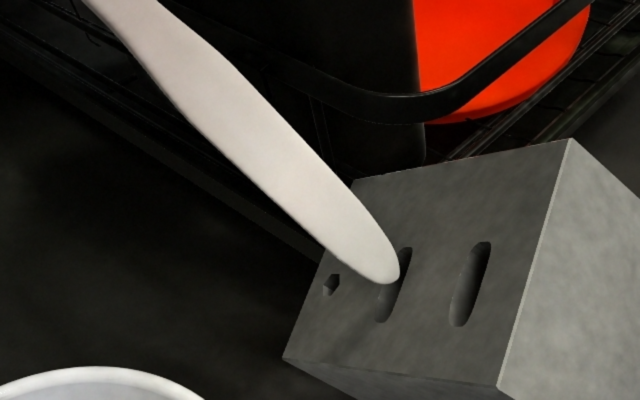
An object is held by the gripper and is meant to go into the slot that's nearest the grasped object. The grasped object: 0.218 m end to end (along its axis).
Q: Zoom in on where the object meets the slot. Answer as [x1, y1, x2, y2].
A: [240, 120, 520, 400]
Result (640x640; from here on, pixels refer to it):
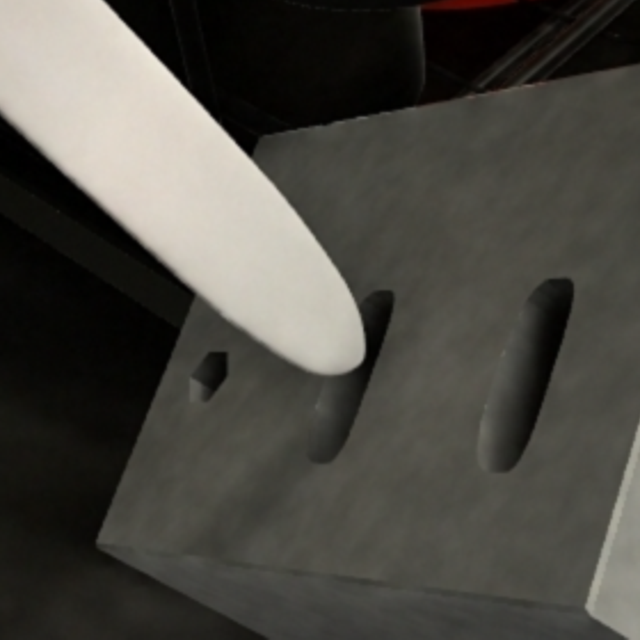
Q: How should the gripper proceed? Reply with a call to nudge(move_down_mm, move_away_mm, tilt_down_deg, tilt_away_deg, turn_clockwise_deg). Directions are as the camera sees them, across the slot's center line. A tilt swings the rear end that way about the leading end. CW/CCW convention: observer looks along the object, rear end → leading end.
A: nudge(1.8, 3.6, 9, 4, 0)
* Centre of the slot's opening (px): (348, 375)
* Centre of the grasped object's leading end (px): (356, 359)
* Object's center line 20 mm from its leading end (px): (237, 243)
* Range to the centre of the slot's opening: 18.2 cm
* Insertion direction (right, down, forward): [0.74, 0.50, 0.46]
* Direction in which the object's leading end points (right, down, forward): [0.62, 0.60, 0.51]
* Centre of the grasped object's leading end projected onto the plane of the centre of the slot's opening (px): (374, 371)
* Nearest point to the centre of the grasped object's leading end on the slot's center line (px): (330, 363)
